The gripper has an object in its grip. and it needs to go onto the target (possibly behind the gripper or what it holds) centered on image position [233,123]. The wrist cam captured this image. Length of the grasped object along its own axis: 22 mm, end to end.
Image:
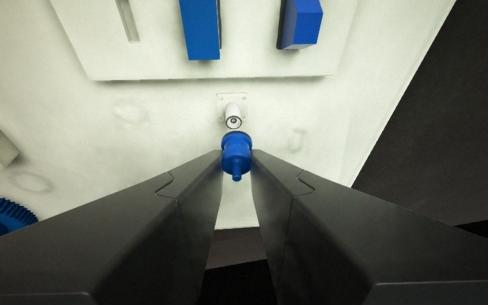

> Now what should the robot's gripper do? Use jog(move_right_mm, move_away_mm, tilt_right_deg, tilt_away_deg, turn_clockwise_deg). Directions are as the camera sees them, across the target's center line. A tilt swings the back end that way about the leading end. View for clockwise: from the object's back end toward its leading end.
jog(-0.6, -0.5, 3, -1, 0)

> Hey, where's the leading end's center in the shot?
[236, 142]

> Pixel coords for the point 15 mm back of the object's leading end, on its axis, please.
[236, 165]

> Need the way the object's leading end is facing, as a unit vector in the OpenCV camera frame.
[-0.03, -0.68, 0.73]

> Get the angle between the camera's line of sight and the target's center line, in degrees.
35°

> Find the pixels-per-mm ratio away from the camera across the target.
1.6

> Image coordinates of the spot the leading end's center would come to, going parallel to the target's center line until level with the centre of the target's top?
[234, 123]

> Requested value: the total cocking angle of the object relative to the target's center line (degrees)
3°
